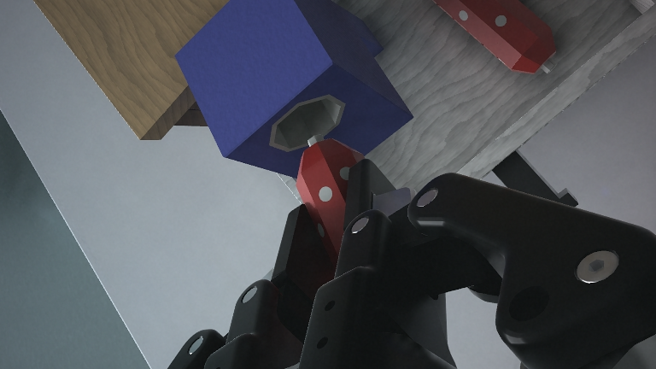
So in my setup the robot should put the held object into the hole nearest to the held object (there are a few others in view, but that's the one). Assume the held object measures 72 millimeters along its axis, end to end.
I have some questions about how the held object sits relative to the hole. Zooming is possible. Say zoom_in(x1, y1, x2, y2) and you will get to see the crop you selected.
zoom_in(240, 60, 410, 230)
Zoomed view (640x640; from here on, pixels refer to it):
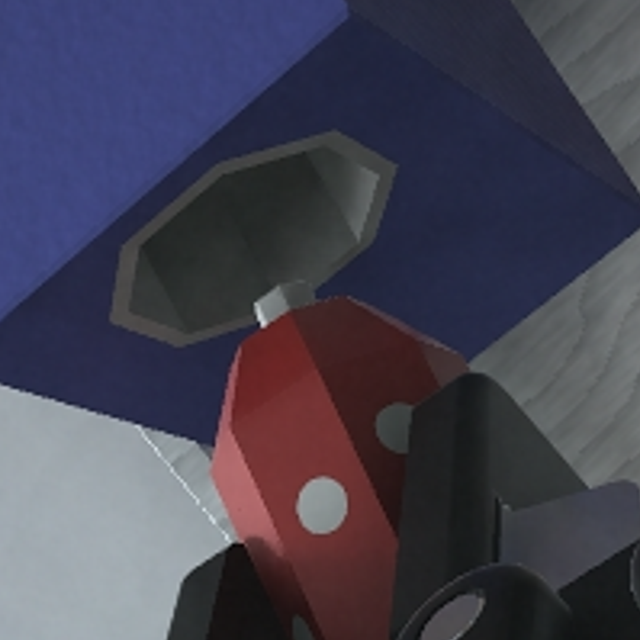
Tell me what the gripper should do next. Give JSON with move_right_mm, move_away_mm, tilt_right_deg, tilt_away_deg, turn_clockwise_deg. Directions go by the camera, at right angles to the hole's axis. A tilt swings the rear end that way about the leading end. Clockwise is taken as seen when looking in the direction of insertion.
{"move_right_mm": 0.2, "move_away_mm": -2.8, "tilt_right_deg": 4, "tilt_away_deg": -5, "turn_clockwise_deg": 0}
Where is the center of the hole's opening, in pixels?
(253, 243)
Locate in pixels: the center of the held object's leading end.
(281, 296)
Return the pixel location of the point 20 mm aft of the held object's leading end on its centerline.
(374, 495)
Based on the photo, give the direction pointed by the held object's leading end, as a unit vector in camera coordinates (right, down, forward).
[-0.40, -0.86, 0.31]
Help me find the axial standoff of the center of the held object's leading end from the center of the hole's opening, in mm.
4.2 mm
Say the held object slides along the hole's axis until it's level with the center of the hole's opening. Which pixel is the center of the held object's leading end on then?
(259, 259)
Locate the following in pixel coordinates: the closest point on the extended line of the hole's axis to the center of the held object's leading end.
(275, 281)
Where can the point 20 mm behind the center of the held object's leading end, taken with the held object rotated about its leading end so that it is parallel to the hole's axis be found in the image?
(386, 480)
